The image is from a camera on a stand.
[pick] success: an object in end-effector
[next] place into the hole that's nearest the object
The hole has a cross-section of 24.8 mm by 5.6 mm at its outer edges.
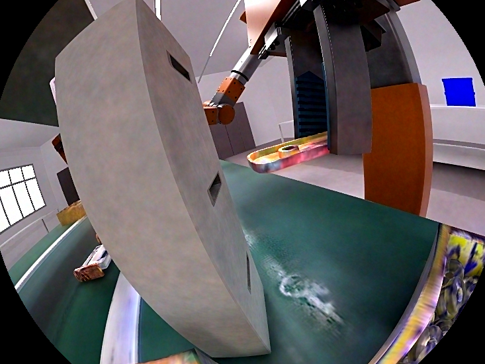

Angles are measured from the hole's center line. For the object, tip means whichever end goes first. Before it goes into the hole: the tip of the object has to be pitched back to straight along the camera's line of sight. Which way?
Away from the lens
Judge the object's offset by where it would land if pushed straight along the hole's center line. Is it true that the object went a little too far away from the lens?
Yes
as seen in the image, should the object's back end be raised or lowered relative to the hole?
it should be lowered.
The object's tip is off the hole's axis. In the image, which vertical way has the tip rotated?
Down
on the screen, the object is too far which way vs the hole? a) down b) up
b
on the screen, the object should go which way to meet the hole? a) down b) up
a
